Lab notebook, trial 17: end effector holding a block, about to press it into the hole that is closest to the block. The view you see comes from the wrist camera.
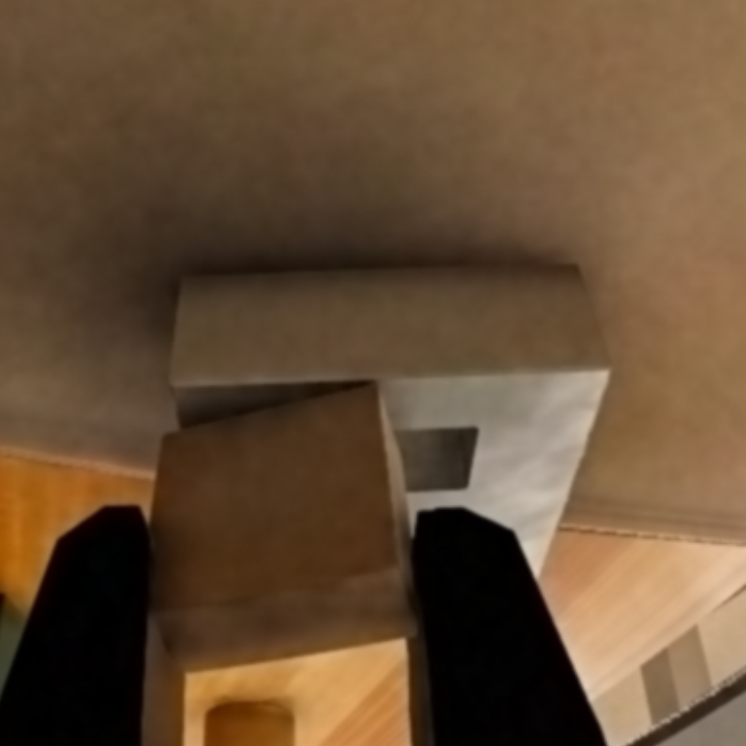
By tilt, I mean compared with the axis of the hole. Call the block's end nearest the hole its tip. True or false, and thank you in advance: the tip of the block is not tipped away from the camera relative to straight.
False
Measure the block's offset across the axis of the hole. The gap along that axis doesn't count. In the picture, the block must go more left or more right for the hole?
More right
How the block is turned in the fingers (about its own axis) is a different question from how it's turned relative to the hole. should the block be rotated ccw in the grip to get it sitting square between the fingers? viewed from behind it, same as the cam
no
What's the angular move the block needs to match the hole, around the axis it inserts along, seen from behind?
15 degrees clockwise
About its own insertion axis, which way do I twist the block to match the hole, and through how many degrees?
Clockwise, through 15 degrees.
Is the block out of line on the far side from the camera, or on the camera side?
On the camera side, 8 mm.
